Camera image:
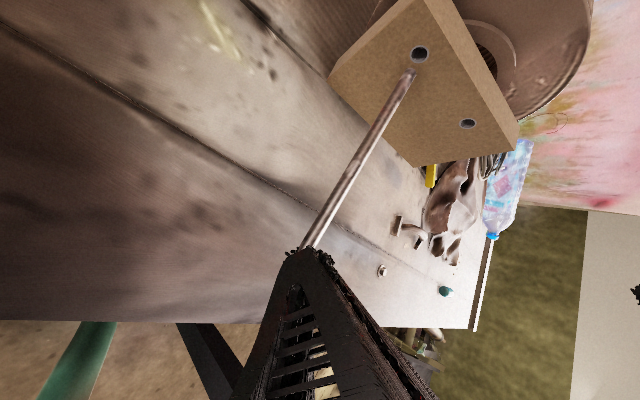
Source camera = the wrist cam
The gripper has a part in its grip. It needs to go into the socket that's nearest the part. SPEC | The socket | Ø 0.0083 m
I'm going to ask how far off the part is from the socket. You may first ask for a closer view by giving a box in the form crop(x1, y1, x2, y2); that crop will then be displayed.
crop(340, 30, 440, 130)
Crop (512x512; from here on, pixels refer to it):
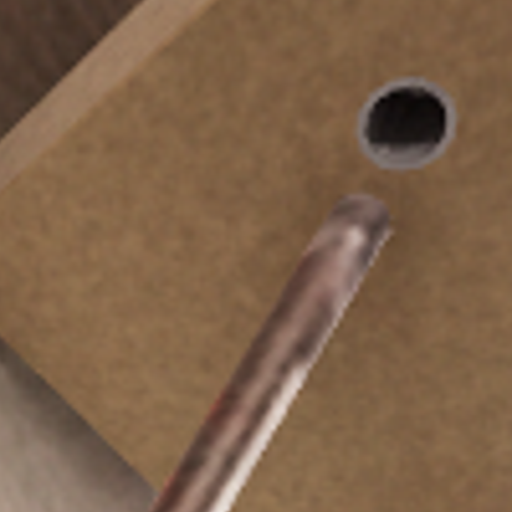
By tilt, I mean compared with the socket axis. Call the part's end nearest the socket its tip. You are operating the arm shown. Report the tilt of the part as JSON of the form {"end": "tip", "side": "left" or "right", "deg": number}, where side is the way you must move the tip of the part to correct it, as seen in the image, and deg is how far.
{"end": "tip", "side": "left", "deg": 7}
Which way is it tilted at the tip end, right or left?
right
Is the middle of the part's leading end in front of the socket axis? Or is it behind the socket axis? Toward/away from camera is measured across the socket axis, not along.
Behind
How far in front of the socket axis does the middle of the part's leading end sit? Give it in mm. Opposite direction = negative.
-3.5
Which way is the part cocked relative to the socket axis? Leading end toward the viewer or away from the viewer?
Toward
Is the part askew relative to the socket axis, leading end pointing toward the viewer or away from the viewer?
Toward
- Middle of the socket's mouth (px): [405, 126]
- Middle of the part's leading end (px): [359, 221]
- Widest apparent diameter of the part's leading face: 63 px
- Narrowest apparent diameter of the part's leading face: 56 px
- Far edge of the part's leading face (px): [349, 247]
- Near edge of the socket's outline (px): [421, 87]
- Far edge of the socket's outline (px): [390, 161]
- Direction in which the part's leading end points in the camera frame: [0.51, -0.84, 0.20]
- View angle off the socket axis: 36°
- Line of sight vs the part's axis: 43°
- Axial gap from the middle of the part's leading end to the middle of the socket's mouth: 10.3 mm
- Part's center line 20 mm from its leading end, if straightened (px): [302, 361]
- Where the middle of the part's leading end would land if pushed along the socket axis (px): [387, 154]
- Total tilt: 8°
